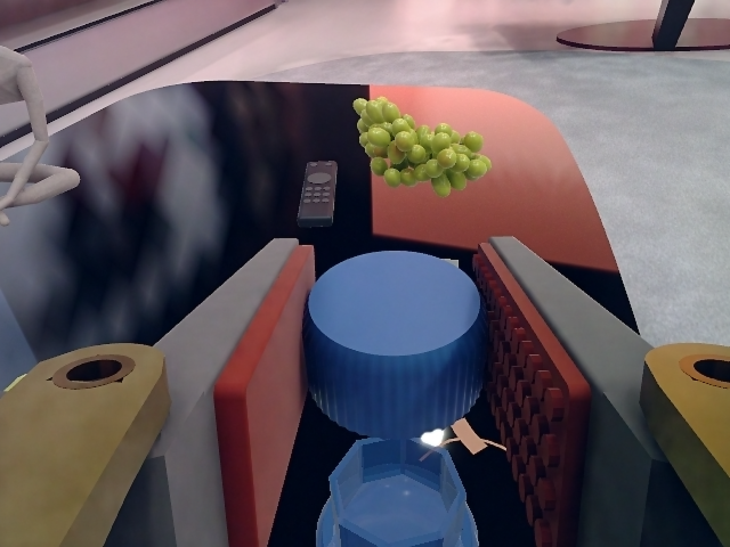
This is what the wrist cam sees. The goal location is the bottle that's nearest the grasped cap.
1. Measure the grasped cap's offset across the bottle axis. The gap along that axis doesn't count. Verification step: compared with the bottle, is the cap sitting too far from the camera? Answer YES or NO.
YES

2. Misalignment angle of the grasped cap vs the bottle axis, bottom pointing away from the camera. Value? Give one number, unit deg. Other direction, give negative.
-1
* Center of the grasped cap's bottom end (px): (394, 370)
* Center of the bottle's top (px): (396, 485)
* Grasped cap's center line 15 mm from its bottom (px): (393, 302)
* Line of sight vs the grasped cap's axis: 46°
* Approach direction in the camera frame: [0.03, 0.81, 0.59]
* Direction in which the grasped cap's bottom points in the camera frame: [0.04, 0.82, 0.58]
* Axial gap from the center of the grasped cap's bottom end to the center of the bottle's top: 20.2 mm
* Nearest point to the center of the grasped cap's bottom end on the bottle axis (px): (396, 410)
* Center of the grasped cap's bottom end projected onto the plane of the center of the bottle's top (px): (394, 444)
